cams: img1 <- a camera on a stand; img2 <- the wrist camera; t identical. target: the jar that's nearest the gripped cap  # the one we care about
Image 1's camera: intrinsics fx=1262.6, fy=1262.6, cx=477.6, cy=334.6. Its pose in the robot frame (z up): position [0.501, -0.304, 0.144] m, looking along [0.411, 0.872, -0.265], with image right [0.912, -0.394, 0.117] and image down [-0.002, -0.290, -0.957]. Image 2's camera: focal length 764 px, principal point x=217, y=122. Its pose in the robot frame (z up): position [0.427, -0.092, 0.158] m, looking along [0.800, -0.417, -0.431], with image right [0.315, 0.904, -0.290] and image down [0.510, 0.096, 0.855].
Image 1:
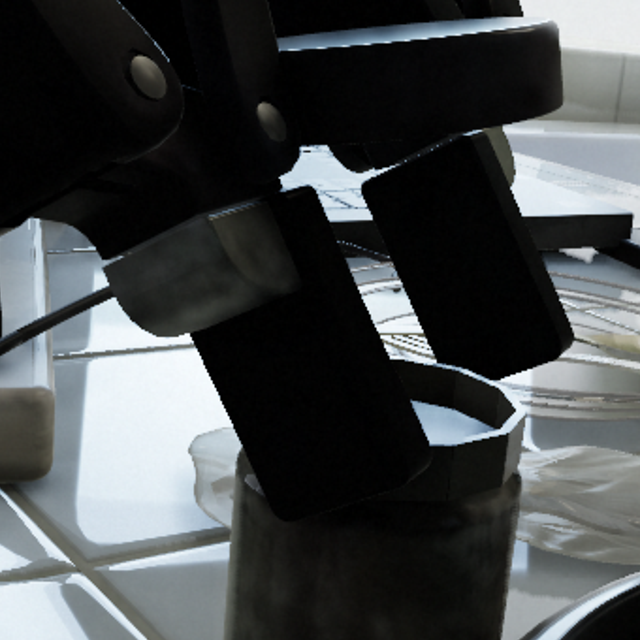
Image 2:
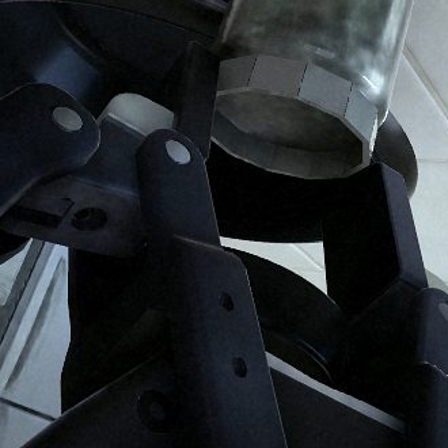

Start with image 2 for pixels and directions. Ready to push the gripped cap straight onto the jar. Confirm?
Not yet. Tilt the gripped cap's back end 12° away from the viewer, pivoting on its leading end. Move the gripped cap 0.3 cm away from the viewer. Then guide it straight on.
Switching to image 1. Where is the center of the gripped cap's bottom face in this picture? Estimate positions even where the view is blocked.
x=395, y=119
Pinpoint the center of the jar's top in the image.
x=389, y=395
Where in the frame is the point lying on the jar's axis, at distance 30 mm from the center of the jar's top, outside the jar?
x=411, y=183
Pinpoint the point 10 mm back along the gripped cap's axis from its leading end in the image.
x=387, y=41
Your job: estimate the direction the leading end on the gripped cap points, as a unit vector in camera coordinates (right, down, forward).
[0.09, 0.95, 0.28]
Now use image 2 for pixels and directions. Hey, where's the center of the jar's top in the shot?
x=280, y=137
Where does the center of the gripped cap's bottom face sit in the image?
x=232, y=307
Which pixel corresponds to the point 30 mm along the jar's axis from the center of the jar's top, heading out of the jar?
x=241, y=269
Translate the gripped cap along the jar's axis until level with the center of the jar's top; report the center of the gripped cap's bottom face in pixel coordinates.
x=283, y=131
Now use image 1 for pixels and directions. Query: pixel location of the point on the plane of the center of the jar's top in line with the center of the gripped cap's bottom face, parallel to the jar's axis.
x=367, y=392
